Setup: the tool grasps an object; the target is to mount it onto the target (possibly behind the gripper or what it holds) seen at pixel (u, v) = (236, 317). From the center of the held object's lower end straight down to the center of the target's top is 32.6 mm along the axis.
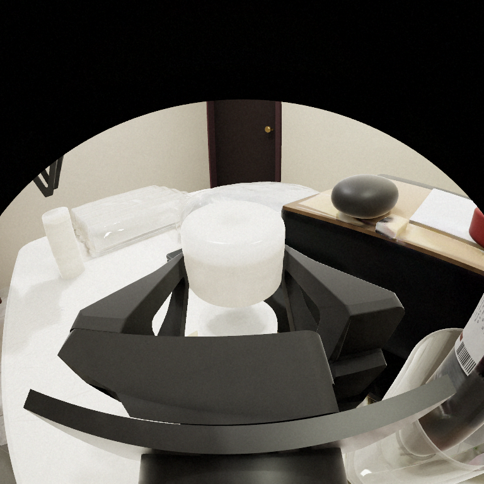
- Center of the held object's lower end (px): x=234, y=272
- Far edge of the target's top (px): x=235, y=293
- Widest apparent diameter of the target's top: 77 px
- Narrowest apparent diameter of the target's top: 52 px
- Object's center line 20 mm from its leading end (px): x=233, y=243
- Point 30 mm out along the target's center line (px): x=235, y=279
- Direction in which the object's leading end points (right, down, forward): [0.02, 0.84, 0.54]
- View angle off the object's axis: 50 deg
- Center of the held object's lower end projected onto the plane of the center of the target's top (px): x=236, y=314
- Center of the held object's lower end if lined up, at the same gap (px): x=235, y=275

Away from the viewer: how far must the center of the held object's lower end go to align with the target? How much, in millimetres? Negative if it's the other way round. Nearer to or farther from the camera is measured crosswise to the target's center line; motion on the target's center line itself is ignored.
-2.6

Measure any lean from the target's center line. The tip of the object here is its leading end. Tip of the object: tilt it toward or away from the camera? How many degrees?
Toward, 7°

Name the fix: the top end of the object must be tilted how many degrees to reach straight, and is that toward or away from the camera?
7 degrees away from the camera
